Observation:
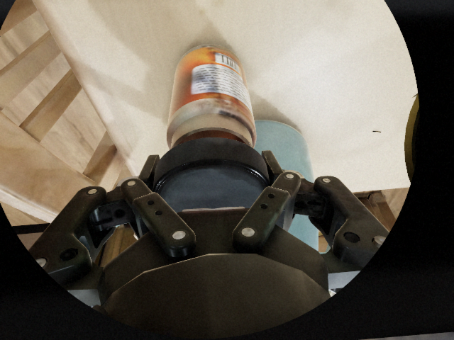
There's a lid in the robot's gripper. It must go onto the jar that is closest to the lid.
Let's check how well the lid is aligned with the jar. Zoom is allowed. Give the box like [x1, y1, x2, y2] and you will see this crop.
[100, 50, 300, 250]
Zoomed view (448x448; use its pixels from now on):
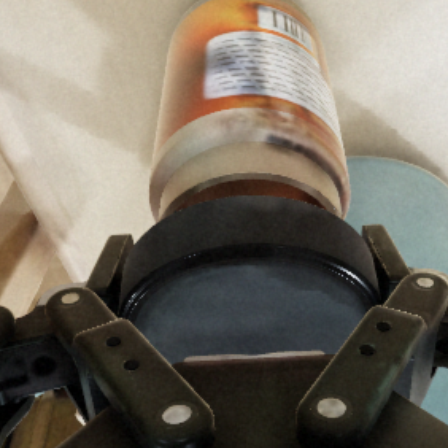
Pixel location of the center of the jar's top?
(251, 244)
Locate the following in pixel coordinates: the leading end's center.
(250, 286)
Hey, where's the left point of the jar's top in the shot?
(156, 246)
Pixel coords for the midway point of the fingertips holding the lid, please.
(248, 244)
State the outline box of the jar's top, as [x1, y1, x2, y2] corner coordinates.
[155, 172, 345, 301]
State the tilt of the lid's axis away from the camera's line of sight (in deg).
51
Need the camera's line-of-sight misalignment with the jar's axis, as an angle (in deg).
47
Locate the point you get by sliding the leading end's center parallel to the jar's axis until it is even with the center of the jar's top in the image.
(249, 214)
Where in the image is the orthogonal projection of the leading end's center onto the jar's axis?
(253, 316)
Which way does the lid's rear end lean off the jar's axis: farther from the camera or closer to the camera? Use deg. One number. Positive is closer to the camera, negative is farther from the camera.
0
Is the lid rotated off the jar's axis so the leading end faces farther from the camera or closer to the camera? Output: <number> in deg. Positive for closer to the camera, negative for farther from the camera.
0
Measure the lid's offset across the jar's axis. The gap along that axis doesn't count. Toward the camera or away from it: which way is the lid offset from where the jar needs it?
Toward
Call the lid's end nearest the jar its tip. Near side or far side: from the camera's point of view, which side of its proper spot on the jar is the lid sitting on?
Near side
